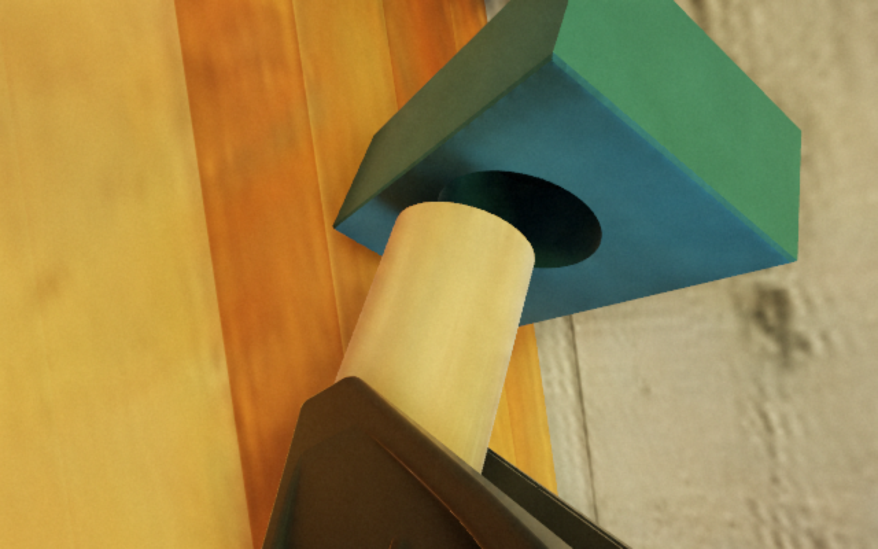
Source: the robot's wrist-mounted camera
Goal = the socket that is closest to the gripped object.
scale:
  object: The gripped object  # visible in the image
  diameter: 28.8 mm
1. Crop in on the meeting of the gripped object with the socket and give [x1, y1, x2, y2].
[190, 30, 670, 510]
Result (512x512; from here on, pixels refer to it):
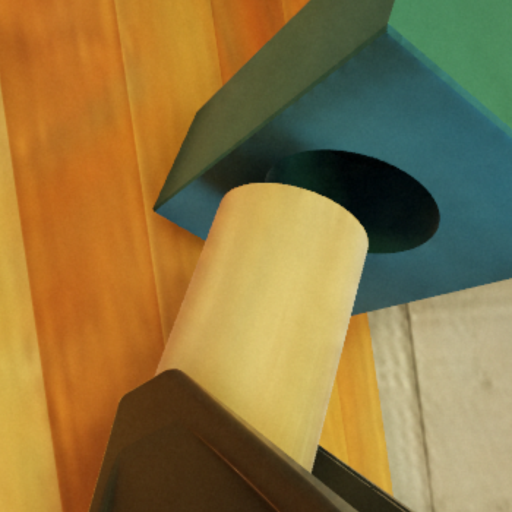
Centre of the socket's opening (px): [349, 207]
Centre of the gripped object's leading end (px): [293, 225]
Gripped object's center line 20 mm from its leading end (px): [263, 321]
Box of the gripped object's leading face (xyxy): [221, 180, 369, 263]
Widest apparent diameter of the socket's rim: 179 px
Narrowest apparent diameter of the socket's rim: 97 px
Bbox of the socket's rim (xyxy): [264, 150, 439, 253]
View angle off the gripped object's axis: 62 deg
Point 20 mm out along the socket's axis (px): [322, 301]
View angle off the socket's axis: 58 deg
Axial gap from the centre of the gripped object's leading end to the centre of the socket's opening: 6.0 mm
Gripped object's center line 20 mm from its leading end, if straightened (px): [262, 320]
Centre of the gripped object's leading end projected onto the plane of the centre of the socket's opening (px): [302, 200]

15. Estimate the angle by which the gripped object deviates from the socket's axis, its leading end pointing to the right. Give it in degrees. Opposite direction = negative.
-1

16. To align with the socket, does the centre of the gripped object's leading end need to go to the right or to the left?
Right

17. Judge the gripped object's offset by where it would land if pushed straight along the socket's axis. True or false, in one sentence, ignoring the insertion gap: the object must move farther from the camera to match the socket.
False, it must not move farther from the camera.

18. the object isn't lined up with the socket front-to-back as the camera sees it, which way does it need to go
forward, toward the camera

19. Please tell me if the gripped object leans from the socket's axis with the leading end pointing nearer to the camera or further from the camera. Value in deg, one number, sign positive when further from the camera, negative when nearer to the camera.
-1
